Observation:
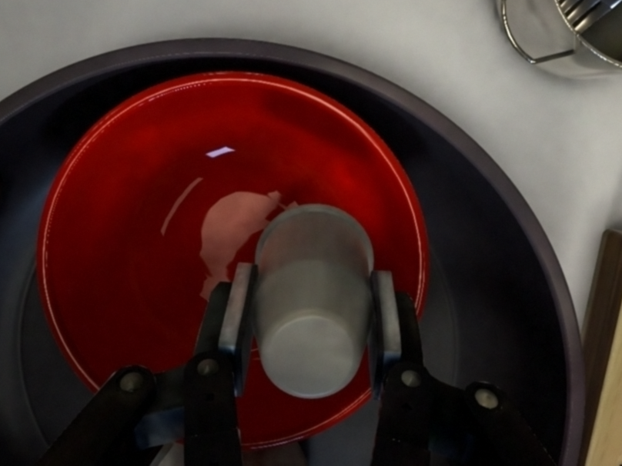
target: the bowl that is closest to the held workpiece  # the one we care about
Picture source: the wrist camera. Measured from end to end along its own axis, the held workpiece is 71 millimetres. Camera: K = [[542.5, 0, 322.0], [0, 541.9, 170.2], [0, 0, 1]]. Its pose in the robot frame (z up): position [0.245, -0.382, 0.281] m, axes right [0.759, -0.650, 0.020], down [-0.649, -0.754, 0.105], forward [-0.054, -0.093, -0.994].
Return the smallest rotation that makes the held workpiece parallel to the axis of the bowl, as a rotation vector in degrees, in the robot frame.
[-4, 5, 0]

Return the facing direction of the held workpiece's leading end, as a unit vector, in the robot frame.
[0.09, 0.07, -0.99]

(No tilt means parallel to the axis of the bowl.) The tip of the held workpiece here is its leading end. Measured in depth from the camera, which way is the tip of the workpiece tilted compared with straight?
Toward the camera

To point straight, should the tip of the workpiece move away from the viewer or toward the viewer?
away

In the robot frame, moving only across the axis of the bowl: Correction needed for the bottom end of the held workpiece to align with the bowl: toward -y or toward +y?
+y

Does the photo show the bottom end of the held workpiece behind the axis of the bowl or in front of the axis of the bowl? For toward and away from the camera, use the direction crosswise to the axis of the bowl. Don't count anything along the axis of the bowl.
in front

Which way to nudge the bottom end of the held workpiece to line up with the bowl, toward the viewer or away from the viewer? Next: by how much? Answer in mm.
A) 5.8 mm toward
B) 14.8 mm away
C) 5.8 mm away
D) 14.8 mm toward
B

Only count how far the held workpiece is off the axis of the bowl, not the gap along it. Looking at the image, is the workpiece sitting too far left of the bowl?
No

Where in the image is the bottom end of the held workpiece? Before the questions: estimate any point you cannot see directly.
(314, 258)

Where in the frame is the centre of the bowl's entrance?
(234, 269)

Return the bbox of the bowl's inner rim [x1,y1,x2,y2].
[47, 83, 417, 442]

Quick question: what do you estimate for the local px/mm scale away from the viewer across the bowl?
2.4

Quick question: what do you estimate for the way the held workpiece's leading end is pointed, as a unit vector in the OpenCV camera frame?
[0.00, -0.22, 0.98]
